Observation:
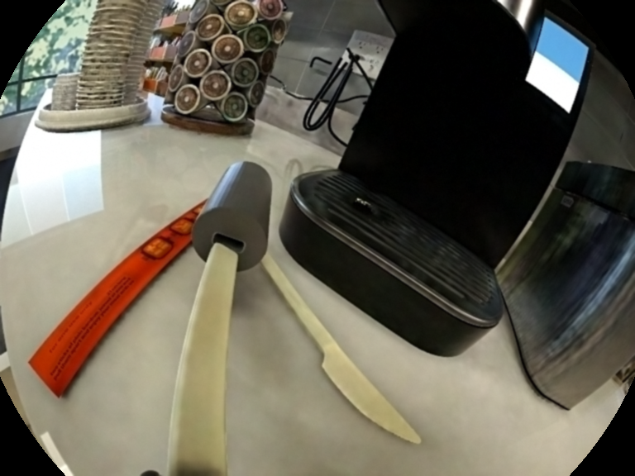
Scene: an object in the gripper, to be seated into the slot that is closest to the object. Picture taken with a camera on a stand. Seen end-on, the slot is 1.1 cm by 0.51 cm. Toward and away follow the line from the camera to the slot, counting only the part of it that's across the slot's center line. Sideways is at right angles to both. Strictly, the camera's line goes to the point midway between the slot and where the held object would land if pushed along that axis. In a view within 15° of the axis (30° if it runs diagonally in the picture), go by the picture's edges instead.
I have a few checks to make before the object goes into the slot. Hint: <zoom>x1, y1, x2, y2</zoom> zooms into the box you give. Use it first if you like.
<zoom>150, 190, 280, 320</zoom>
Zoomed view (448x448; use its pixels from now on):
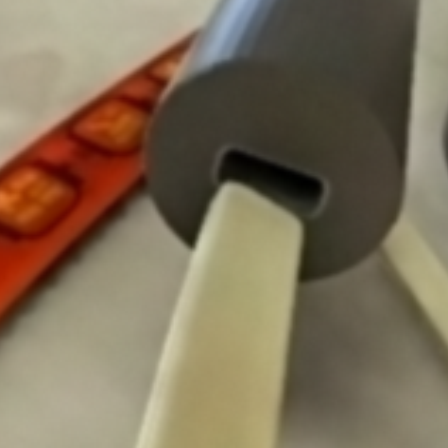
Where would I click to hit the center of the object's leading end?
[260, 205]
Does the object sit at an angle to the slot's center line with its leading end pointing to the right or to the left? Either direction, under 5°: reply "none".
none
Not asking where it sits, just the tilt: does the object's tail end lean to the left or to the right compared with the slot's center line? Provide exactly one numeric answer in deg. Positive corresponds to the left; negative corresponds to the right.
-0.9
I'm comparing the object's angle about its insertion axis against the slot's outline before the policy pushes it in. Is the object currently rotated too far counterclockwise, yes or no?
No.
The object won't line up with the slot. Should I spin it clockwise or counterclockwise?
Spin it 14.1° counterclockwise.
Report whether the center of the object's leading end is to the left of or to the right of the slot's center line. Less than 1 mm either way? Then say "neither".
neither
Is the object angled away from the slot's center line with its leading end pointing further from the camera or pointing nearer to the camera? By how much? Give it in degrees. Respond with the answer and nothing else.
Further, 5.4°
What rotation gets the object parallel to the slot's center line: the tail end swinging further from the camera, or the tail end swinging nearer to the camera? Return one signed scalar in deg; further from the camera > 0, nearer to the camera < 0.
5.4
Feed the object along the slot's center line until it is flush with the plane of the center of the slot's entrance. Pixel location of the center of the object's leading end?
[267, 181]
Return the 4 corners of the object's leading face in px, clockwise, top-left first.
[231, 169], [308, 215], [289, 240], [213, 195]
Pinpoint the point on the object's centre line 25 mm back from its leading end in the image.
[219, 393]
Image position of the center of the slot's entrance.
[270, 183]
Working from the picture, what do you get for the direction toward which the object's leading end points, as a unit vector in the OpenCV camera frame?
[-0.18, -0.50, 0.85]
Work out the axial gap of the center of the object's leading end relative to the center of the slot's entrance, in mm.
3.8 mm
